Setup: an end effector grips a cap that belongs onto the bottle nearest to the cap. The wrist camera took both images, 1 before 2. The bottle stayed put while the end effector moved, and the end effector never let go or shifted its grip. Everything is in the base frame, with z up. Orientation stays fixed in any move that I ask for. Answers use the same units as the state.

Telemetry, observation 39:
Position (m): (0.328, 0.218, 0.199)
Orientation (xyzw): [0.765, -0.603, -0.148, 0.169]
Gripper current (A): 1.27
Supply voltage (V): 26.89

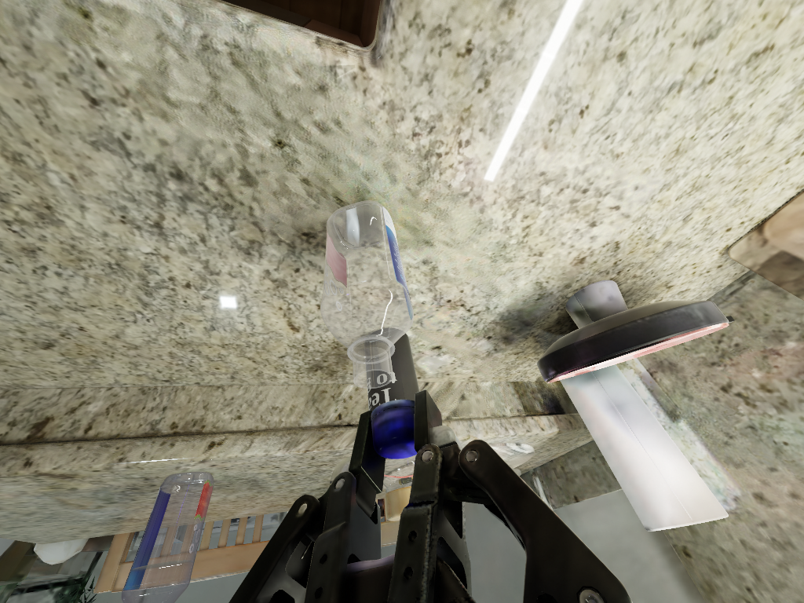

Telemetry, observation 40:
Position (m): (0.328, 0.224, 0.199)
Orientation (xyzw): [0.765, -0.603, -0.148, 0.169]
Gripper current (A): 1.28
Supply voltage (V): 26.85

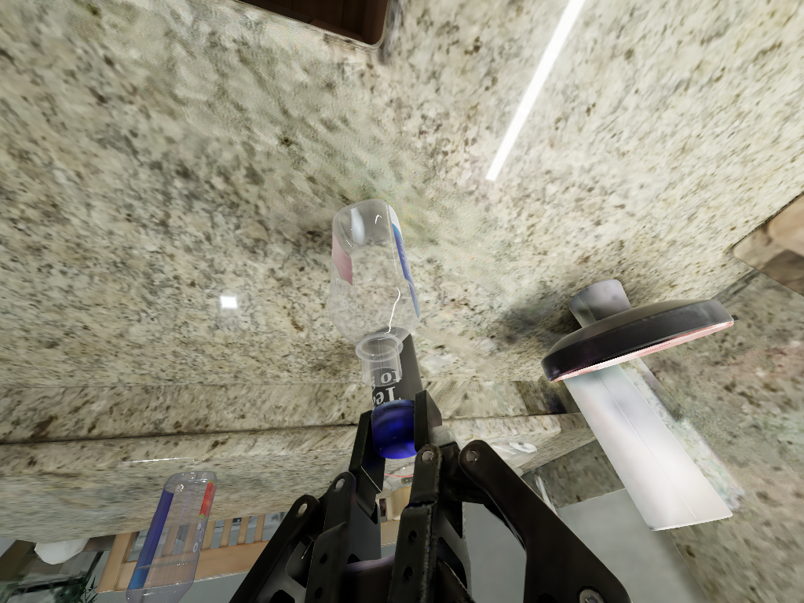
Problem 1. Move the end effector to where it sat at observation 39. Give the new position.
(0.328, 0.218, 0.199)
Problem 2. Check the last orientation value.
[0.765, -0.603, -0.148, 0.169]
